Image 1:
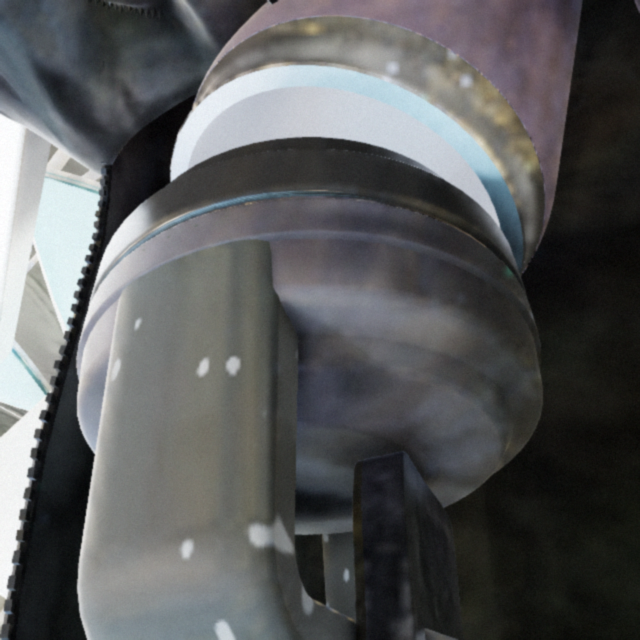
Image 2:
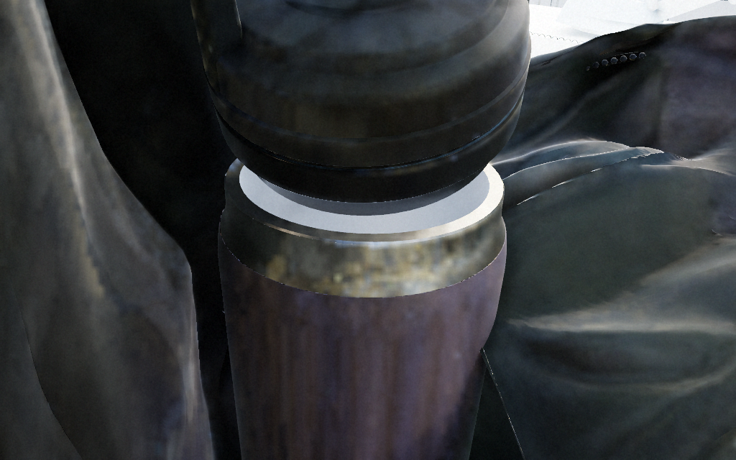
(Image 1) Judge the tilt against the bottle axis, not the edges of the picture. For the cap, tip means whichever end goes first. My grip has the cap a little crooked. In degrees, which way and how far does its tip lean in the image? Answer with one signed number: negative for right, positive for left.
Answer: 20°

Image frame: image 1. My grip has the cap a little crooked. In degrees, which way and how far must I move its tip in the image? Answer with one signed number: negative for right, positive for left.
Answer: -20°
